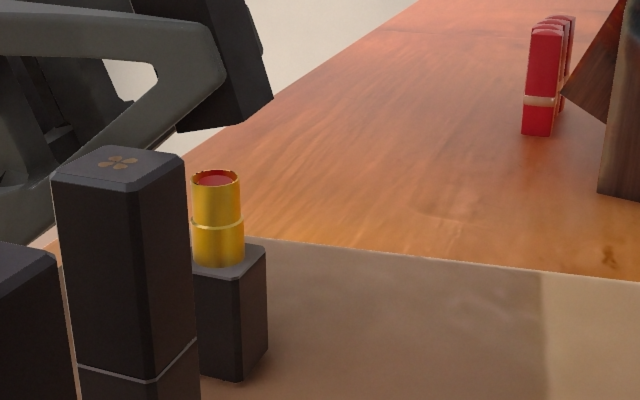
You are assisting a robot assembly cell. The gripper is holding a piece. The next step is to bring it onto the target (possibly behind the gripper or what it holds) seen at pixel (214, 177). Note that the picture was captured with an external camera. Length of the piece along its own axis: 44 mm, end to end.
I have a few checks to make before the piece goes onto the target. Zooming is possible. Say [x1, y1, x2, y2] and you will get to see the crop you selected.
[50, 0, 360, 310]
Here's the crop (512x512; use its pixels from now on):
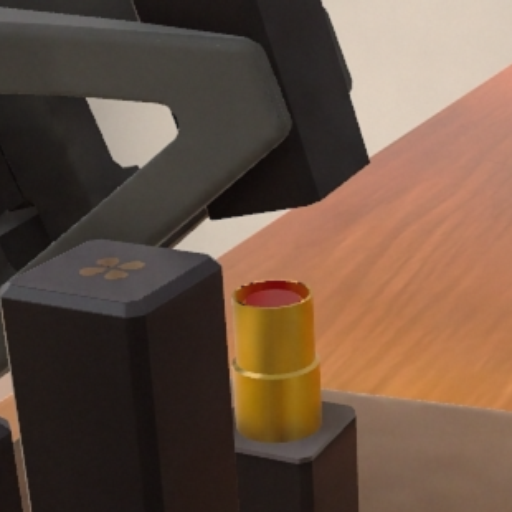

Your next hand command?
Tilt the piece's top 15.2 degrees right and 3.3 degrees closer to the camera, pivoting on its leading end. Move the piece 3.7 mm left. Then slide it straight on.

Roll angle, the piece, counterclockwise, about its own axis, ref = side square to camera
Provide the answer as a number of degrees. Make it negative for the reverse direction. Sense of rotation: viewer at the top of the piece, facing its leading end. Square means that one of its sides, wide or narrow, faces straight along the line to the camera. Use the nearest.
-34.1

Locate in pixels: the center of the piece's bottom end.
[290, 190]

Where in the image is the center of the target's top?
[272, 293]

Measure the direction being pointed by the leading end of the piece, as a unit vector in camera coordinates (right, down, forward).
[0.27, 0.90, 0.36]

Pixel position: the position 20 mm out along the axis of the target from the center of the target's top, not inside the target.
[265, 174]

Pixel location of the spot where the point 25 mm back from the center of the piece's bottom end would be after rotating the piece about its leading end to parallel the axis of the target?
[283, 29]

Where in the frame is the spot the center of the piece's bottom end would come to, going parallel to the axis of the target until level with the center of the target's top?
[295, 292]
